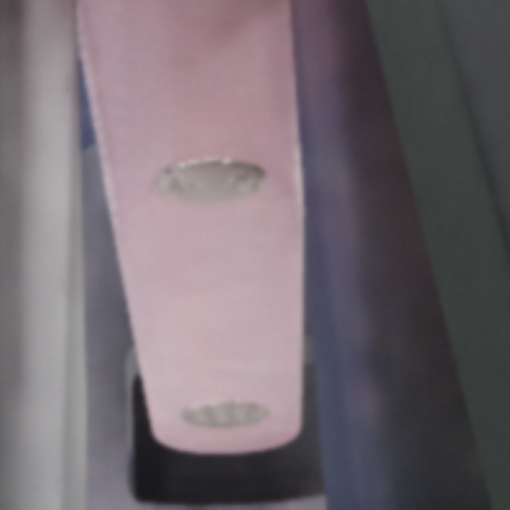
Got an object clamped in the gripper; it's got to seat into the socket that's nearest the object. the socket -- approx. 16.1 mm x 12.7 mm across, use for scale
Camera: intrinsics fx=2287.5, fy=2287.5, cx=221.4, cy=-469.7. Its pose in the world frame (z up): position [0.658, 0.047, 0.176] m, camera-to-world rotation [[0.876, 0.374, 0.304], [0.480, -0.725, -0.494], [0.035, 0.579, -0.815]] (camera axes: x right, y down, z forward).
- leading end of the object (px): [227, 406]
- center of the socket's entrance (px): [229, 418]
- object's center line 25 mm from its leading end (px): [218, 303]
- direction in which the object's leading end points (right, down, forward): [0.03, 0.59, 0.80]
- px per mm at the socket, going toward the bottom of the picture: 13.5
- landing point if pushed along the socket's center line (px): [227, 408]
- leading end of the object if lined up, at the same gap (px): [229, 416]
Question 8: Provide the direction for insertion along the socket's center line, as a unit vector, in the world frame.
[0.45, -0.78, -0.42]
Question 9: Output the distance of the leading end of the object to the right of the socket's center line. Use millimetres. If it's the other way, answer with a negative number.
-0.2
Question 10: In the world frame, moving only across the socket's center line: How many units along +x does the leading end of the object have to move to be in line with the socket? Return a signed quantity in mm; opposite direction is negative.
0.3
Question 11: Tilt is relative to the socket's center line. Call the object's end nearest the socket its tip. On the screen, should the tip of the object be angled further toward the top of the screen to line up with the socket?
Yes
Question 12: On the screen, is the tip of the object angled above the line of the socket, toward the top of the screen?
No
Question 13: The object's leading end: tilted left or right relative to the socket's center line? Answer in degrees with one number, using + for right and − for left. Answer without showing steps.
1
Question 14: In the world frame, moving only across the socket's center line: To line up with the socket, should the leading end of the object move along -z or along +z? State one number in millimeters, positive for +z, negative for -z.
0.7
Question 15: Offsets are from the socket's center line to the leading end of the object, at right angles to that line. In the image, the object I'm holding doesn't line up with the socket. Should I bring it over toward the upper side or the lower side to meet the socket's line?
lower
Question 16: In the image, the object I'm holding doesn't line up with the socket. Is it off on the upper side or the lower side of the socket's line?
upper
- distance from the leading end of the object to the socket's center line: 0.7 mm
